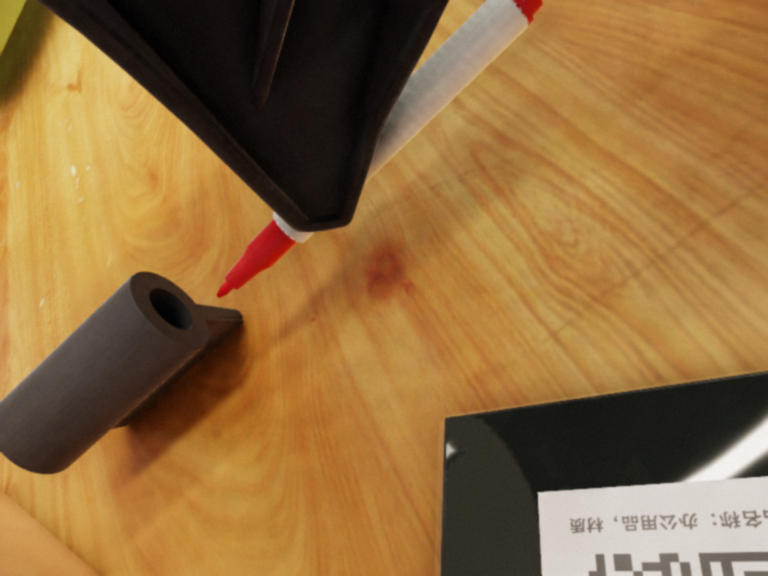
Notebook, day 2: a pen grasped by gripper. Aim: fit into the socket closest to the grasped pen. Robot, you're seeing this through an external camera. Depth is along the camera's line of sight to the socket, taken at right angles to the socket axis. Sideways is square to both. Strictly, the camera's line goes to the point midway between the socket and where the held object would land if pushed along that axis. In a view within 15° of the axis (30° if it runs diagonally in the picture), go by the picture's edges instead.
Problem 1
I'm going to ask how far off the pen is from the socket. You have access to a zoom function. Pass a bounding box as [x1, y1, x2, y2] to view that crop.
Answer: [80, 180, 310, 410]
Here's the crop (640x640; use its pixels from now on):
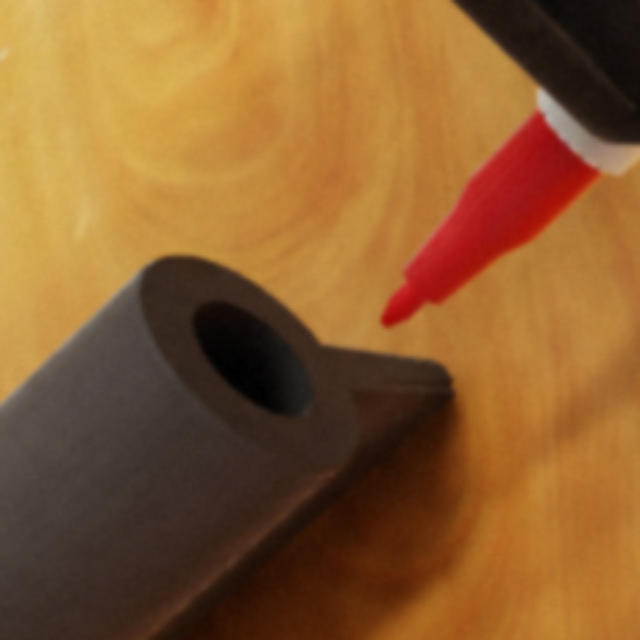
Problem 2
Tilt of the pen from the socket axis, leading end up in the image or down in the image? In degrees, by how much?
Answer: 2° down
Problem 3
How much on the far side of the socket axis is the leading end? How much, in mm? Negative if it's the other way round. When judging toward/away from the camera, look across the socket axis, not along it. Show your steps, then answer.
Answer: Leading end at (384, 323), socket at (254, 358)
Gap along the axis ≈ 6.1 mm
Pushed straight in, it lands at (335, 368)
Its miss has a component of 49.9 px farther from the camera
Scale that way ≈ 5.48 px/mm
Offset = 49.9 / 5.48 = 9.1 mm
So: 9.1
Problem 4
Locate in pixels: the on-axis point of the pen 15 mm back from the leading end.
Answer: (503, 207)
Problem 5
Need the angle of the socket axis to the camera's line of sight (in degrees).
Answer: 63
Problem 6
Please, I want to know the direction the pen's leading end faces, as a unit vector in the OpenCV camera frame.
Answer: [-0.72, 0.65, 0.22]
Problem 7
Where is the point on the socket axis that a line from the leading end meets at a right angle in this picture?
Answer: (306, 310)
